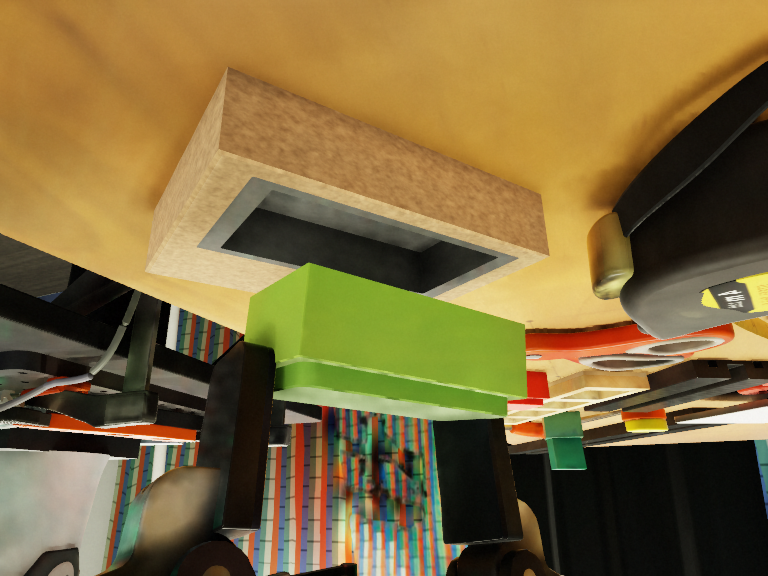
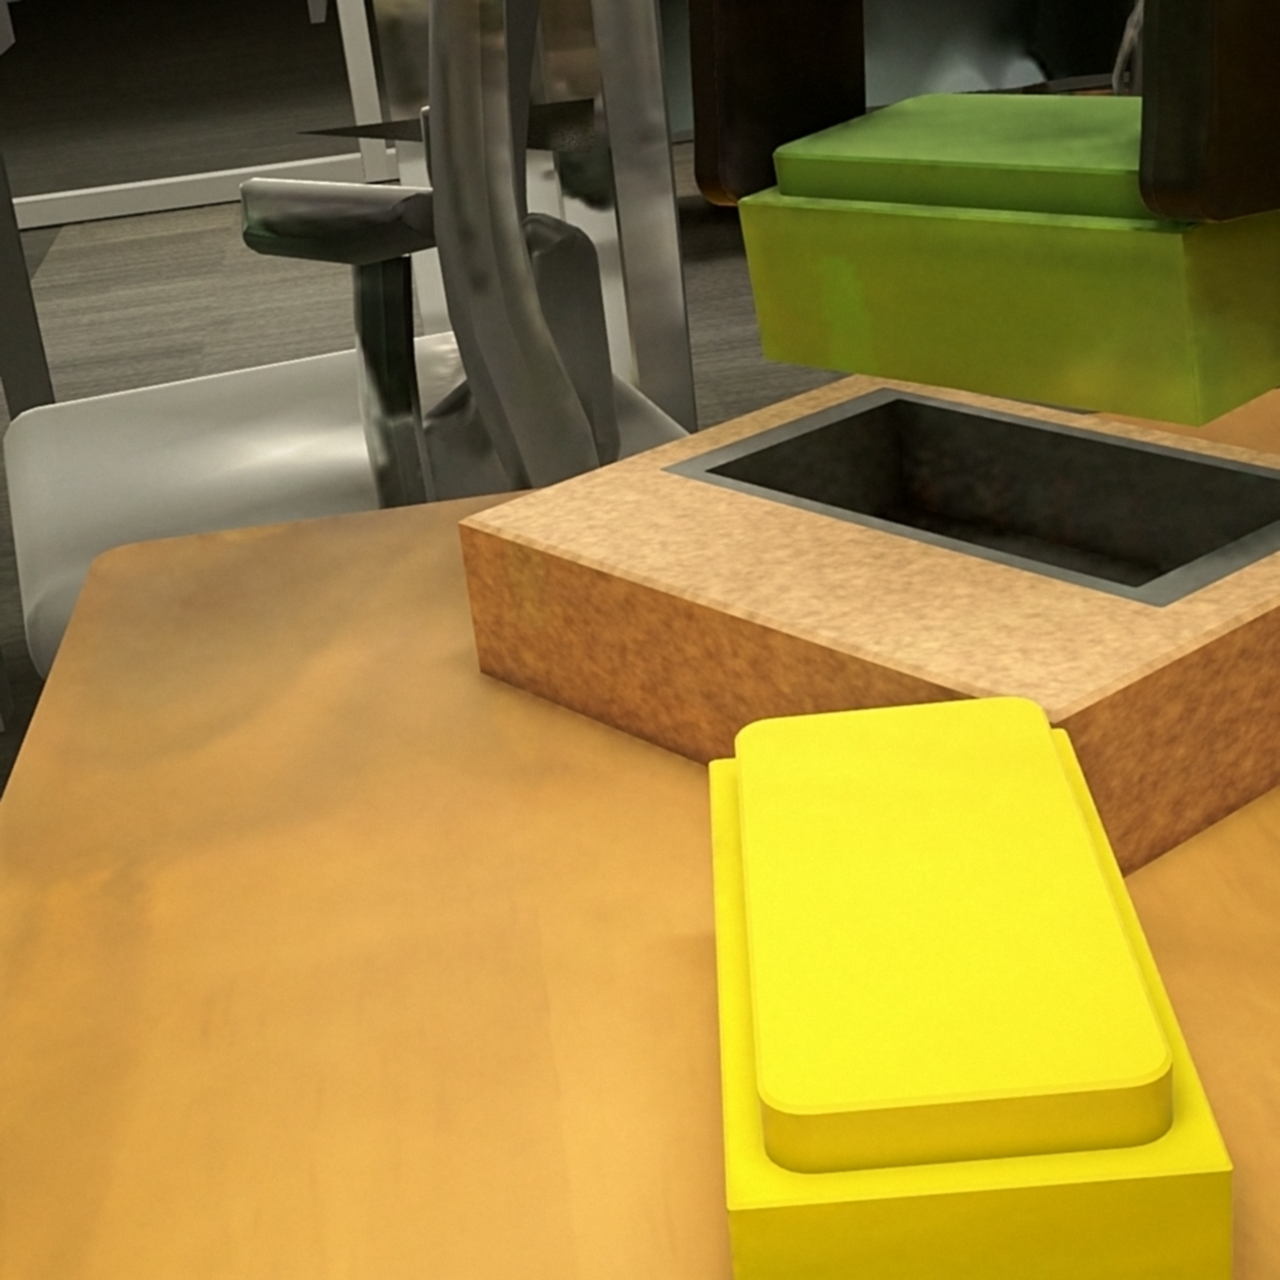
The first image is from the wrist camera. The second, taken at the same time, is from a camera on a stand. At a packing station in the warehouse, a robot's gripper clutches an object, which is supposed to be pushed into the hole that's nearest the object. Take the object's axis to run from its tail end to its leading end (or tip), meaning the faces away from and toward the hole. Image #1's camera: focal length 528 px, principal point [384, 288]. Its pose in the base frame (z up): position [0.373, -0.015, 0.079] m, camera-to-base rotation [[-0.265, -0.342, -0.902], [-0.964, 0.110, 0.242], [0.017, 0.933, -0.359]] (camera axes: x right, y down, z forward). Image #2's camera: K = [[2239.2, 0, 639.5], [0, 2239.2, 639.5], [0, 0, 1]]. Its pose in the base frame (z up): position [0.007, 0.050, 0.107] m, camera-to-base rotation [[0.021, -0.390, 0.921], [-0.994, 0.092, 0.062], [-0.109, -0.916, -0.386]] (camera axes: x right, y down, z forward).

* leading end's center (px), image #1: [391, 310]
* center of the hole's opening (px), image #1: [363, 252]
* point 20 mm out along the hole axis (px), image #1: [363, 325]
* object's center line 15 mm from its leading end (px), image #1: [388, 369]
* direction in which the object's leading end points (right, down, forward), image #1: [0.06, -0.94, 0.33]
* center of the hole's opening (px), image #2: [1001, 481]
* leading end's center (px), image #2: [1059, 344]
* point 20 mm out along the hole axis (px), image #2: [993, 310]
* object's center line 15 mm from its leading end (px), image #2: [1042, 212]
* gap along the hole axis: 16.1 mm
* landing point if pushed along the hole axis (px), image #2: [1064, 482]
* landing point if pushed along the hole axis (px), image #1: [390, 253]
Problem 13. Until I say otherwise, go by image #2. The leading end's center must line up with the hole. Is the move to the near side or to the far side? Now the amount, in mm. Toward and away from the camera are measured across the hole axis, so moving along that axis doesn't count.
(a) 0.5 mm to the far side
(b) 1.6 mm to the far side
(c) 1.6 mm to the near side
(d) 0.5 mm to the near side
b
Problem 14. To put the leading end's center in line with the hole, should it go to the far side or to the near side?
far side
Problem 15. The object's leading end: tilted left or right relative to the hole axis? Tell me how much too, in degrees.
5° right
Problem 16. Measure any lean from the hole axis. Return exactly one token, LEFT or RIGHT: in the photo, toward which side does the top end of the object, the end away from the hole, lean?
LEFT
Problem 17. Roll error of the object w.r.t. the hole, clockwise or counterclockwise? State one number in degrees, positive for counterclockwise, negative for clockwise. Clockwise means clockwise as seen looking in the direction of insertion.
-1
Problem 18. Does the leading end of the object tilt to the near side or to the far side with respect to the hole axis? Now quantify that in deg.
1° to the far side
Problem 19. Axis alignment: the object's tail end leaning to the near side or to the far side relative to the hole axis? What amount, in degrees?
1° to the near side
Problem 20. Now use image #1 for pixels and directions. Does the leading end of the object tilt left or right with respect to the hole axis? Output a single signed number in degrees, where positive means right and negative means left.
4
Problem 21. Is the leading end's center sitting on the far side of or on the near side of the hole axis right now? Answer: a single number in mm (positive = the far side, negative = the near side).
0.5
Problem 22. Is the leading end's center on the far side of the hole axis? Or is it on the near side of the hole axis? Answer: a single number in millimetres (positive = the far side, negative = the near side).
0.5
